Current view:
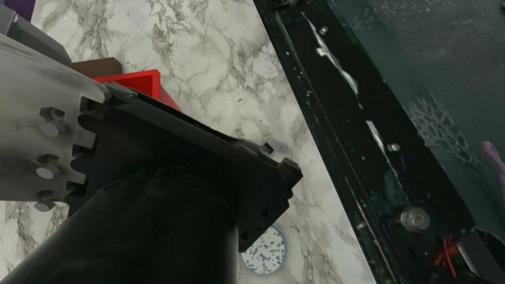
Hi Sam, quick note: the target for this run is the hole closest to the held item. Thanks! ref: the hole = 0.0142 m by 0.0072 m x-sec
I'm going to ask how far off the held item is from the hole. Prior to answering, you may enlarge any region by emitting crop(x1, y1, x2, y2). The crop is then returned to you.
crop(210, 100, 310, 200)
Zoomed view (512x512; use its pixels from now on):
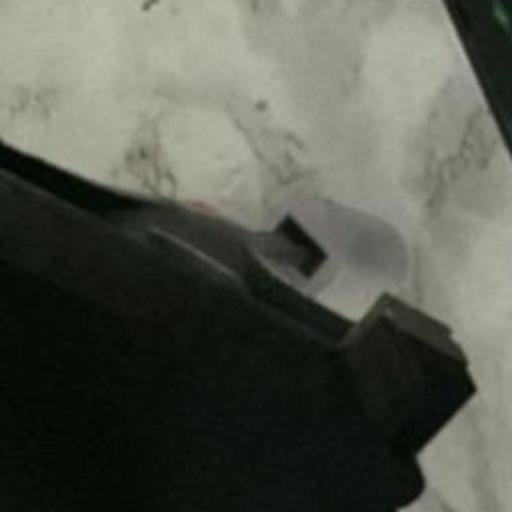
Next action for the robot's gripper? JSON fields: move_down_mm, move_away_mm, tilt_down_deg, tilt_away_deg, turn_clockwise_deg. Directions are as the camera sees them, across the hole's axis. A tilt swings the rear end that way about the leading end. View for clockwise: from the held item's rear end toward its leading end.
{"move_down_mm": -0.8, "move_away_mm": -0.2, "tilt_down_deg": -8, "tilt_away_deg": 2, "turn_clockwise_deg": 1}
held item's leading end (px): (293, 248)
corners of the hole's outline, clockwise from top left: (289, 217), (324, 254), (306, 275), (272, 238)
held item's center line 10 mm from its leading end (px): (272, 248)
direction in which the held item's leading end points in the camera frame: [0.59, 0.03, 0.81]
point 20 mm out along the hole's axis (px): (254, 234)
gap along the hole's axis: 1.5 mm
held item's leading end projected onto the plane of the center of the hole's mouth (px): (296, 249)
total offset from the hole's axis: 0.8 mm
